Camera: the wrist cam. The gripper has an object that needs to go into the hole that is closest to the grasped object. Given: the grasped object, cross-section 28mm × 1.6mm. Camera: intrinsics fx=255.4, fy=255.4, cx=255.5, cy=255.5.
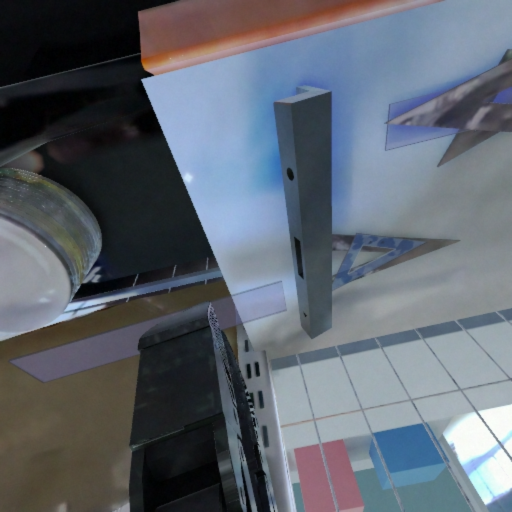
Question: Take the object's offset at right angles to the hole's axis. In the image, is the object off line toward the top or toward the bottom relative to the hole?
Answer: Toward the bottom
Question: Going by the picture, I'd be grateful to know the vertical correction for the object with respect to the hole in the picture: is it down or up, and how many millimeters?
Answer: Up, 17.0 mm
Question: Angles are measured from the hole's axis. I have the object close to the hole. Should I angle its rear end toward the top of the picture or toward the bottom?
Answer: Bottom
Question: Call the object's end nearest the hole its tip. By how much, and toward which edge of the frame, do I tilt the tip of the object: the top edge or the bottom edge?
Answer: 10° toward the top edge
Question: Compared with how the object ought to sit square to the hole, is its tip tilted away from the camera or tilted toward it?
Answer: Toward it
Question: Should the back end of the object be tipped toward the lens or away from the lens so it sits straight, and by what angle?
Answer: Toward the lens, 10°
